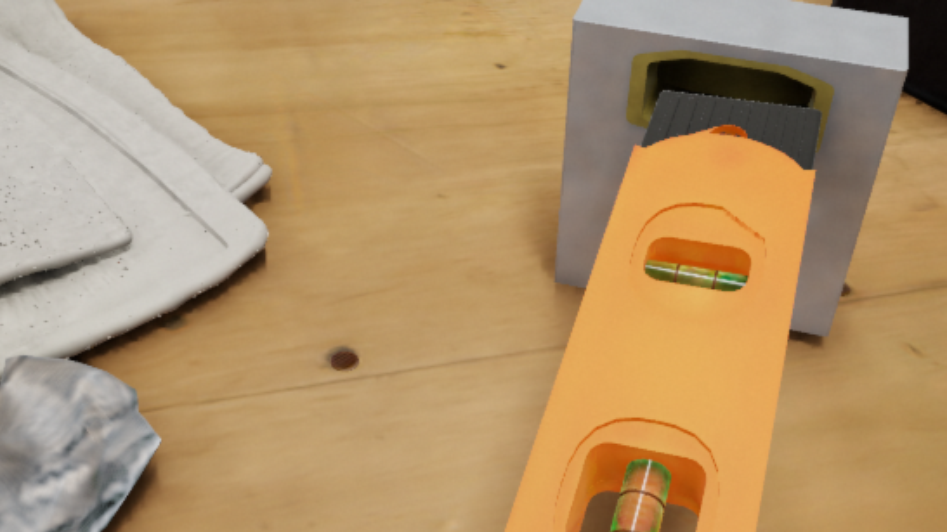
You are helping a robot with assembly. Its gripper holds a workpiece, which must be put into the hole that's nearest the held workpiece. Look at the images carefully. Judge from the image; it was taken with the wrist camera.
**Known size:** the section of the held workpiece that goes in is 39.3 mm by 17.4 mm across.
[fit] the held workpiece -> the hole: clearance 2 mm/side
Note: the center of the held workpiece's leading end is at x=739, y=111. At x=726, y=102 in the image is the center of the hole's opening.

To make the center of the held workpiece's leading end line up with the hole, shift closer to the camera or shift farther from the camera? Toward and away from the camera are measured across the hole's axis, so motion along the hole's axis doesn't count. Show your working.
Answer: Leading end at x=739, y=111, hole at x=726, y=102
Gap along the axis ≈ 13.0 mm
Pushed straight in, it lands at x=745, y=86
Its miss has a component of 19.5 px closer to the camera
Scale that way ≈ 3.52 px/mm
Offset = 19.5 / 3.52 = 5.5 mm
Answer: farther
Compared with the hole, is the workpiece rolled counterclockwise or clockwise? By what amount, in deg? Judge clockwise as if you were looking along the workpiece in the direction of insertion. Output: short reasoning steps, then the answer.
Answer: Across its leading end, its midline runs from x=660, y=101 to x=820, y=121
Matched to the hole, that would run from x=660, y=97 to x=819, y=125
So it's rolled about 3° counterclockwise
Answer: 3° counterclockwise
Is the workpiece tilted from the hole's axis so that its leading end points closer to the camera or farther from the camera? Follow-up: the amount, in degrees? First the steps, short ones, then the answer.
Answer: Leading end at x=739, y=111
50 mm back along its center line: x=704, y=252
If it were straight, that would be at x=711, y=223
The difference has a component of 31.1 px farther from the camera
At about 3.8 px/mm, that's 31.1 / 3.8 = 8.2 mm
Its back end leans asin(8.2 / 50) = 9° that way, so its leading end points closer to the camera
Answer: 9° closer
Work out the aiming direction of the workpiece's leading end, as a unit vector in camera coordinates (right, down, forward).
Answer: [0.28, -0.73, 0.62]
